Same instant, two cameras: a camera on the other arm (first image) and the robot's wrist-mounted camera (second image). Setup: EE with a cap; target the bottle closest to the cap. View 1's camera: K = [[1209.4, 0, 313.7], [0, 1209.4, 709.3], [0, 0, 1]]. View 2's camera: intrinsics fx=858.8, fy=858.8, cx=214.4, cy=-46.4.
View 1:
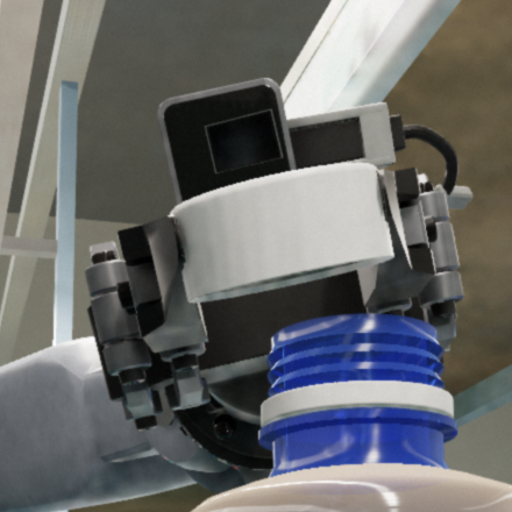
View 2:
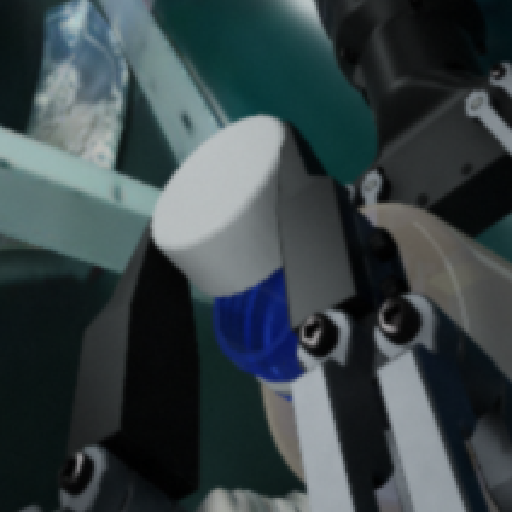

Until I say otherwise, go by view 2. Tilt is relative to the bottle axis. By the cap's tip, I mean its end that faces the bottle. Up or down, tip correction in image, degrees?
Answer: Up 18°
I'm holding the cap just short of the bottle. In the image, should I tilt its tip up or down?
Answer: Up
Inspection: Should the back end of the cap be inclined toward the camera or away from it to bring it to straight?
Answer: The back end should be inclined 5° toward the camera.
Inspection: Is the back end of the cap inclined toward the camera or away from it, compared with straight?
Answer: The back end is inclined 5° away from the camera.
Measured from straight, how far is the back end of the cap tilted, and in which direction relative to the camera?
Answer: 5°, away from the camera
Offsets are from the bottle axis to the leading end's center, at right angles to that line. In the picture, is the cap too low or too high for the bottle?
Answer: It's too high in the picture.
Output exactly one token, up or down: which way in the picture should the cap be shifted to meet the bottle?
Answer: down
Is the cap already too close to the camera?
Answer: Yes
